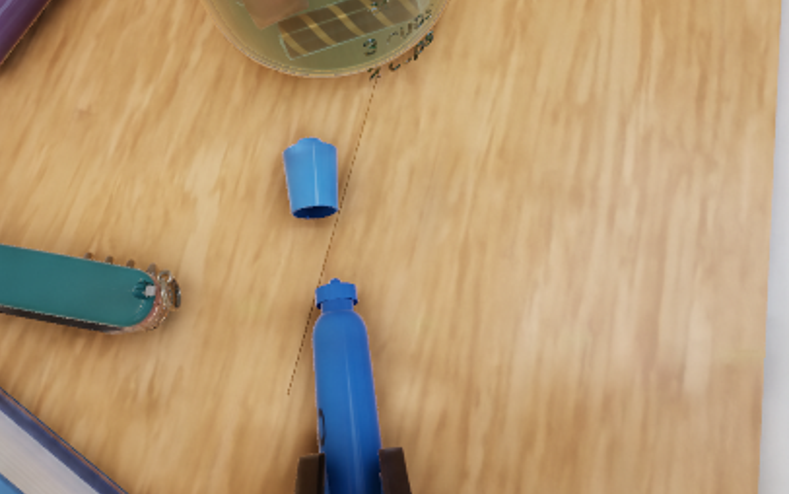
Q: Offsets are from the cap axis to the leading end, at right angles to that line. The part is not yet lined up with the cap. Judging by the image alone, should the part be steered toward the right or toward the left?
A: Toward the left
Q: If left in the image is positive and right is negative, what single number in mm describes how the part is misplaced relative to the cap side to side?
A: -4.3 mm
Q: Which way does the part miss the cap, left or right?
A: right
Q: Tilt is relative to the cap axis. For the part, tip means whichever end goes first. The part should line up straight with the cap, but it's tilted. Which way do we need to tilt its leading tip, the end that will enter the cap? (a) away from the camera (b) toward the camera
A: b
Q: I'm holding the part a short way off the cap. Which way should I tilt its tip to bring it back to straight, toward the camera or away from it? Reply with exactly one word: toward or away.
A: toward
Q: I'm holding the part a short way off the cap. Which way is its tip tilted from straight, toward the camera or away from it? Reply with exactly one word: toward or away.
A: away
